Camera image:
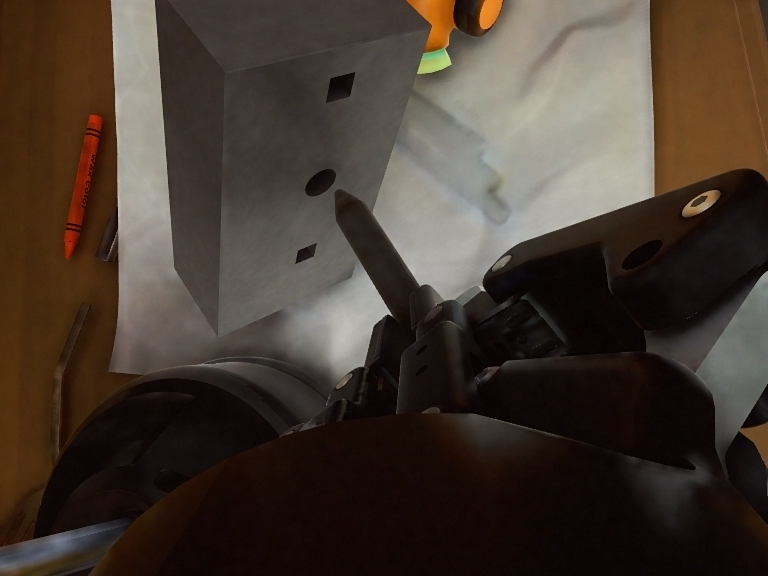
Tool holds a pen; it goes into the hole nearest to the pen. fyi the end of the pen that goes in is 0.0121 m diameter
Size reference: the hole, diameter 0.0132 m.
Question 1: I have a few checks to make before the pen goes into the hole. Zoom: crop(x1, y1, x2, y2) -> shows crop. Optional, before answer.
crop(270, 90, 460, 280)
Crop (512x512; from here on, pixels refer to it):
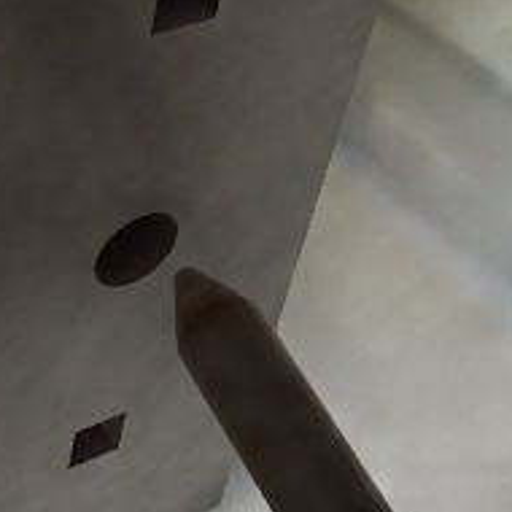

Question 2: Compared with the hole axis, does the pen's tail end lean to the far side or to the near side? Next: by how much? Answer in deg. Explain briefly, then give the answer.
If it were straight, the pen would be seen about 59° from end-on
It's seen about 46° from end-on
Its tail end leans 59 - 46 = 13° to the near side, so its leading end points to the far side
Answer: 13° to the near side

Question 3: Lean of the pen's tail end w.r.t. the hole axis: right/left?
Left

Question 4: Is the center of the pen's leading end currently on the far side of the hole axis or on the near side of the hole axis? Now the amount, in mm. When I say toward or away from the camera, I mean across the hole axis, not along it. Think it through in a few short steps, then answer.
Leading end at (183, 274), hole at (136, 250)
Gap along the axis ≈ 8.5 mm
Pushed straight in, it lands at (148, 231)
Its miss has a component of 7.2 px to the near side
Scale that way ≈ 4.03 px/mm
Offset = 7.2 / 4.03 = 1.8 mm
Answer: 1.8 mm to the near side
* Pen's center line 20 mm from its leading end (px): (245, 372)
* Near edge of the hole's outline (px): (119, 229)
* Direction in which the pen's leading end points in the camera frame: [-0.43, -0.71, 0.56]
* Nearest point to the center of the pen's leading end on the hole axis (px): (171, 293)
